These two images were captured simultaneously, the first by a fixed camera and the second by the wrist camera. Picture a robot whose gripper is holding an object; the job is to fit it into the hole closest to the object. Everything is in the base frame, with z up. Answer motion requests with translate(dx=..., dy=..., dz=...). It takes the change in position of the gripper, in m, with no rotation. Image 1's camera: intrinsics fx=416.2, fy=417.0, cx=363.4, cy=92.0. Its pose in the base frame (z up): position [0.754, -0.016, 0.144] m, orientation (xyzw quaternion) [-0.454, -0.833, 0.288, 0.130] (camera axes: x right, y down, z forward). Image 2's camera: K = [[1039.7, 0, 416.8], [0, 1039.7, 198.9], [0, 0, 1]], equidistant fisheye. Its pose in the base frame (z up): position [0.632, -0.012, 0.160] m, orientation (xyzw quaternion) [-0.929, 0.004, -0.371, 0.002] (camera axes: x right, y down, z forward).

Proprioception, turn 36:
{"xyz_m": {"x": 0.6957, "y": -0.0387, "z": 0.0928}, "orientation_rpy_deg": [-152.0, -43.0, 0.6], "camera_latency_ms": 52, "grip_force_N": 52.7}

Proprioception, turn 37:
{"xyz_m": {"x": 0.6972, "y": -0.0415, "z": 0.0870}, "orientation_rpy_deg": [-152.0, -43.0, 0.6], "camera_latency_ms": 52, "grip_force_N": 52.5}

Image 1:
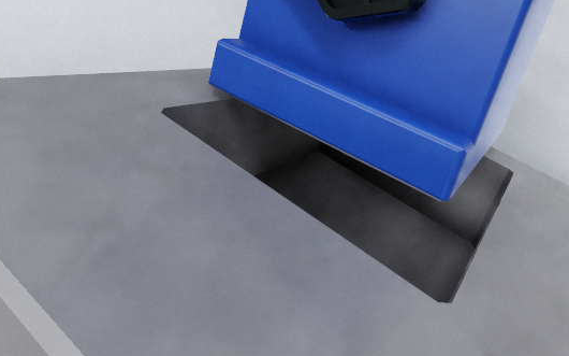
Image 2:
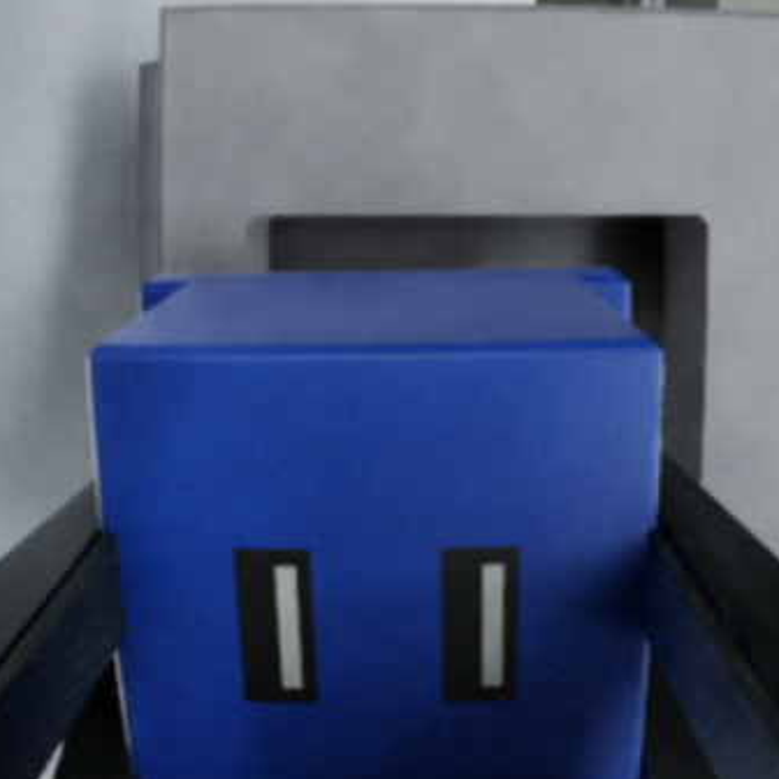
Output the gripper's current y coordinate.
-0.0415
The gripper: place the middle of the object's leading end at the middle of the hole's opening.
translate(dx=0.0098, dy=0.0051, dz=0.0057)
